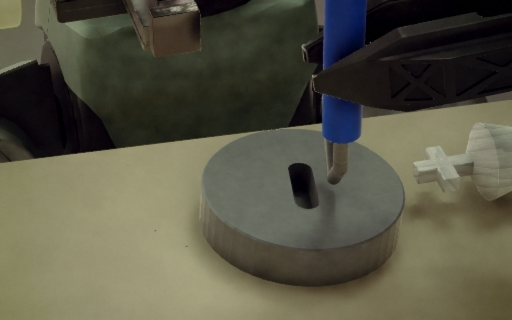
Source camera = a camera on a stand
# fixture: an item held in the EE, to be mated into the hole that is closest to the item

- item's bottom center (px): x=333, y=183
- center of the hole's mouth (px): x=303, y=185
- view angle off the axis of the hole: 54 deg
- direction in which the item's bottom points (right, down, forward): [0.01, 0.82, 0.57]
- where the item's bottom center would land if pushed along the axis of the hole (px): x=332, y=190

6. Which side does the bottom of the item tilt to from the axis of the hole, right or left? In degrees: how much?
5 deg right

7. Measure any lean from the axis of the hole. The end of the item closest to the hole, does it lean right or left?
It leans right.

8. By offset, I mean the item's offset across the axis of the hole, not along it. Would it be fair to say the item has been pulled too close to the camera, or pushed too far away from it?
pulled

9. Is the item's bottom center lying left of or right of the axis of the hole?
right

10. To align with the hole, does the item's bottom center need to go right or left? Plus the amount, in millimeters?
10.3 mm left
